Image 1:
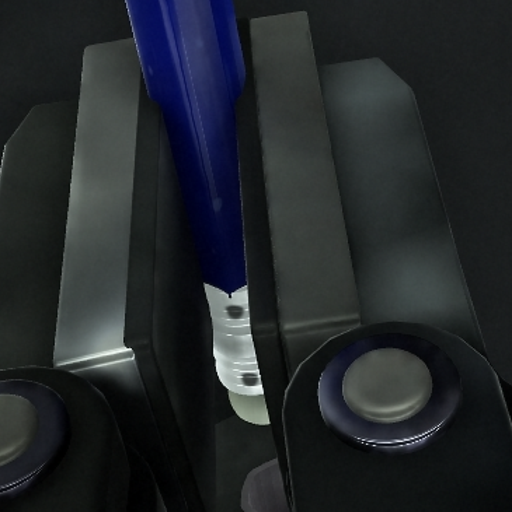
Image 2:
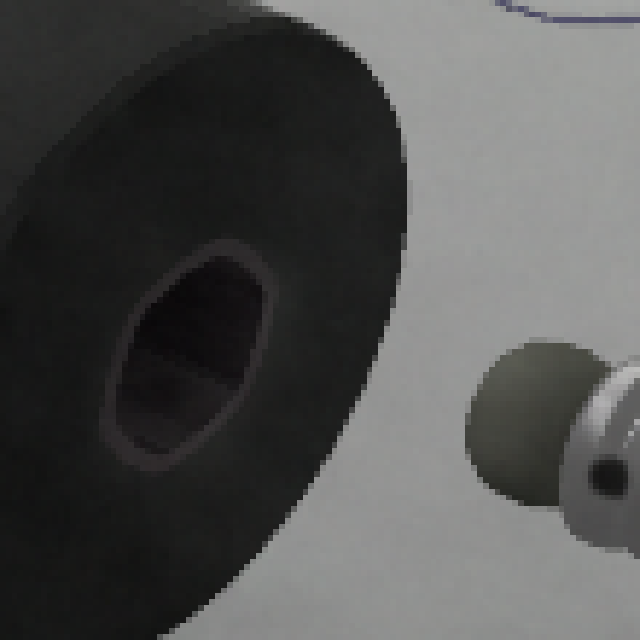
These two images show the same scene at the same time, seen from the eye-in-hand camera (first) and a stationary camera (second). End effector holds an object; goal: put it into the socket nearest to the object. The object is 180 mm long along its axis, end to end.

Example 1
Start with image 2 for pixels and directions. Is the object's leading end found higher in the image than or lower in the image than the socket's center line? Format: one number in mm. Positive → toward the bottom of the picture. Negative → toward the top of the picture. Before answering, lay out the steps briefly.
Leading end at [483, 401], socket at [191, 355]
Gap along the axis ≈ 12.6 mm
Pushed straight in, it lands at [207, 277]
Its miss has a component of 77.4 px toward the top of the picture
Scale that way ≈ 26.49 px/mm
Offset = 77.4 / 26.49 = 2.9 mm
So: -2.9
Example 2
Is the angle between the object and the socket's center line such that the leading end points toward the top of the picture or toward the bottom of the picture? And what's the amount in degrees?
down, 4°
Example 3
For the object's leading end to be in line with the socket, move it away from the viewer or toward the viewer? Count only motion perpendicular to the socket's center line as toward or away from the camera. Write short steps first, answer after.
Image 2: leading end at [483, 401], socket at [191, 355]
Image 1: leading end at [267, 412], socket at [289, 488]
Let g be the gap along the axis, d the offset away from image 2's camera, and s the offset downward in image 2
s ≈ -2.9 mm
In image 2 it looks 9.9 mm out along the axis: 0.85 g + 0.53 d + 0.01 s = 9.9
In image 1 it looks -0.5 mm across the axis (right is positive): -0.81 d + 0.59 s = -0.5
Solving: g = 12.6 mm, d = -1.5 mm
So: away
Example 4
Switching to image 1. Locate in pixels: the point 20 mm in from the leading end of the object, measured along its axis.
[230, 237]
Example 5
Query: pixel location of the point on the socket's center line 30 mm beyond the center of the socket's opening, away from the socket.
[236, 231]
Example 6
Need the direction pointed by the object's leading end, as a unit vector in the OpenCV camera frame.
[0.12, 0.80, 0.59]
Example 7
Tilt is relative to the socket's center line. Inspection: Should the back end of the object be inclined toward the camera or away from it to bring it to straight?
The back end should be inclined 5° away from the camera.
